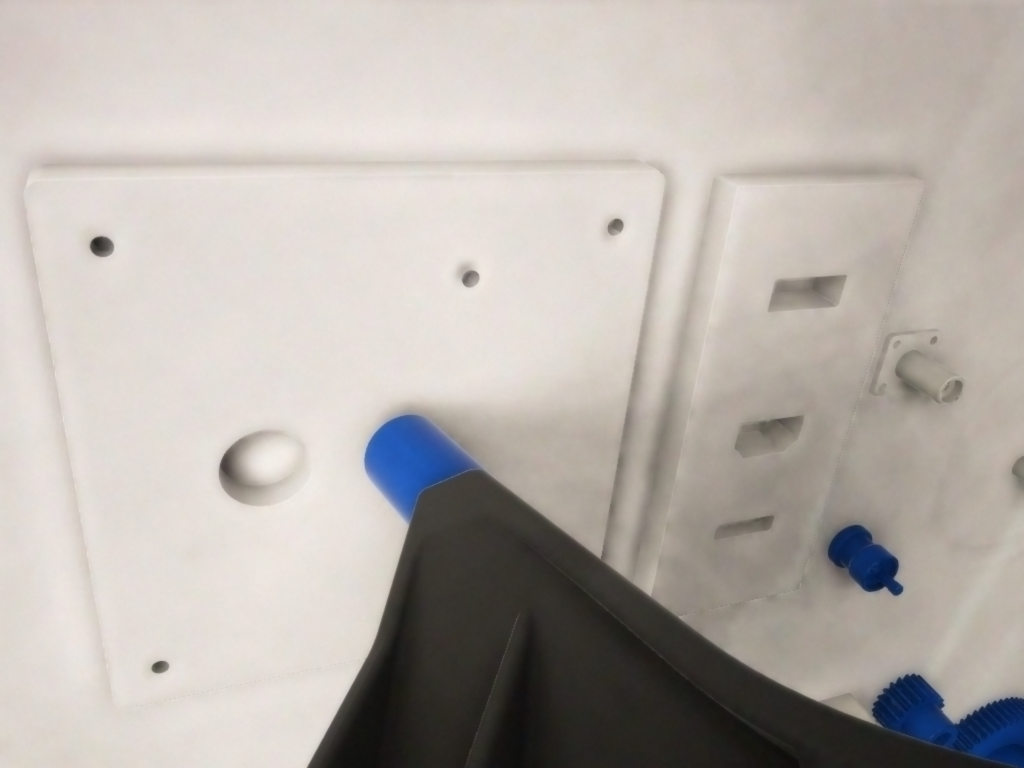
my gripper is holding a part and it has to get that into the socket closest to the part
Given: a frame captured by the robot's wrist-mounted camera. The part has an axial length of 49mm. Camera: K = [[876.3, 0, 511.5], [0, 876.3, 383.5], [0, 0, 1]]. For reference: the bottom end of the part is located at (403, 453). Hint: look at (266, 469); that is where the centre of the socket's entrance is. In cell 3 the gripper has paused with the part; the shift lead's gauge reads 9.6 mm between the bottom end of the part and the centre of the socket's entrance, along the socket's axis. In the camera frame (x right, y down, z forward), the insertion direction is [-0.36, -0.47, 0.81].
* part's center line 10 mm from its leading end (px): (425, 475)
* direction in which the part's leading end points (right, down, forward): [-0.49, -0.33, 0.81]
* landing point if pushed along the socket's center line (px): (390, 427)
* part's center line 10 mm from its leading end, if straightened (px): (418, 483)
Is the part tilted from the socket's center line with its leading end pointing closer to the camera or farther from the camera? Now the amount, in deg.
farther, 5°
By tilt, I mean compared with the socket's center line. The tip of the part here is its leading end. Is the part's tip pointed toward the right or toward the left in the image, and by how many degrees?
Toward the left, 9°
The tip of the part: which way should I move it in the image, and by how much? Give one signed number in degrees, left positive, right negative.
-9°
